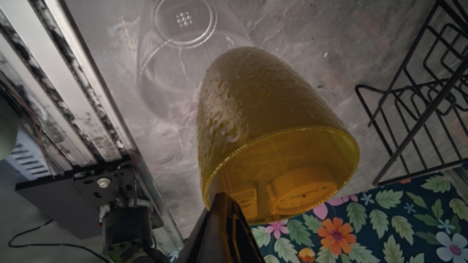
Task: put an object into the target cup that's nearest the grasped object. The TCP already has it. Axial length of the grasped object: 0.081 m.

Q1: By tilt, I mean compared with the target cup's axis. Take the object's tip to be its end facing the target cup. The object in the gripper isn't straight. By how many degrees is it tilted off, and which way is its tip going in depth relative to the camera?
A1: 7°, tip away from the camera

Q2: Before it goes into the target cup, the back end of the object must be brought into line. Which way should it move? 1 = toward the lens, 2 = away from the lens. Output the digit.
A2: 2

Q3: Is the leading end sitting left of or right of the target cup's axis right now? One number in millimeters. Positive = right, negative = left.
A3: 24.5

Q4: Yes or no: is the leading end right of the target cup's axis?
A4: yes

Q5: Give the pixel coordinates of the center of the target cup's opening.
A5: [203, 86]

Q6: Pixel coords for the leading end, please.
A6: [241, 79]

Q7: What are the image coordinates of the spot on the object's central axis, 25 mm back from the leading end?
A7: [251, 104]

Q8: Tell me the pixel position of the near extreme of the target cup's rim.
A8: [183, 37]

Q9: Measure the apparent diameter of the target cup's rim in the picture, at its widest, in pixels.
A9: 121

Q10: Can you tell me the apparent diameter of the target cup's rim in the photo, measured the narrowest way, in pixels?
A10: 90

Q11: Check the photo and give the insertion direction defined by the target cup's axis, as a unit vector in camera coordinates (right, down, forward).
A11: [-0.25, -0.77, 0.59]

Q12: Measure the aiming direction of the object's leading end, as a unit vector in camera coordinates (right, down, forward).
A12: [-0.22, -0.70, 0.68]

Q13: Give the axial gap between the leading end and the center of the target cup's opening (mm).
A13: 6.9

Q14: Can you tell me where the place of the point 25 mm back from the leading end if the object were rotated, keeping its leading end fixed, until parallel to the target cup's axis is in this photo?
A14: [252, 108]

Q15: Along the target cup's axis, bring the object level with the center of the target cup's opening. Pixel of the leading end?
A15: [238, 72]
